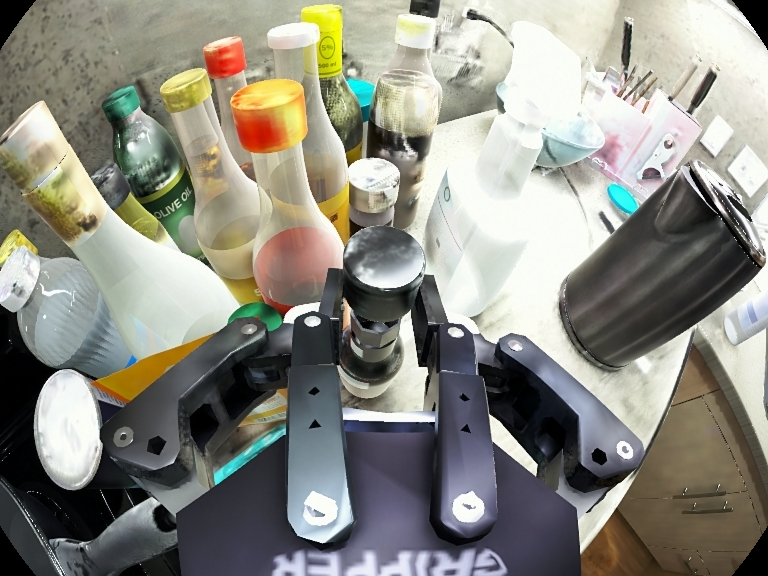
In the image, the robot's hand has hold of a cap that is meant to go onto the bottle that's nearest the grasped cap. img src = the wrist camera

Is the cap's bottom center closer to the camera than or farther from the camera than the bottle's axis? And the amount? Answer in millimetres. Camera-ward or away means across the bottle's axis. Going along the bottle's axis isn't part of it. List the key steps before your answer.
Bottom at (380, 288), bottle at (377, 309)
Gap along the axis ≈ 24.4 mm
Pushed straight on, it lands at (377, 311)
Its miss has a component of 1.8 px closer to the camera
Scale that way ≈ 1.74 px/mm
Offset = 1.8 / 1.74 = 1.0 mm
Answer: Closer, 1.0 mm
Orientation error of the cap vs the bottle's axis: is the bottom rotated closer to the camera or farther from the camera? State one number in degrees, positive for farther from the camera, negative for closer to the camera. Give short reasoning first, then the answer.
If it were straight, the cap would be seen about 29° from end-on
It's seen about 32° from end-on
Its top leans 32 - 29 = 3° farther from the camera, so its bottom points closer to the camera
Answer: -3
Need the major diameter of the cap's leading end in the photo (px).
74 px
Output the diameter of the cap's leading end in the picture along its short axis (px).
63 px
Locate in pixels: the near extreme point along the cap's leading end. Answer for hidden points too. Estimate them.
(375, 322)
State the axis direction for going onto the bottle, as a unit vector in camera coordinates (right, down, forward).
[-0.08, 0.48, 0.87]
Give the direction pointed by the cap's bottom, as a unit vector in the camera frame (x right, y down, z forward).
[-0.08, 0.53, 0.84]
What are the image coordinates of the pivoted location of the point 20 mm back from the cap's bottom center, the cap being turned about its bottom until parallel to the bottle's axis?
(383, 264)
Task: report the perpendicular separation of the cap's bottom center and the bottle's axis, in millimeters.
1.0 mm
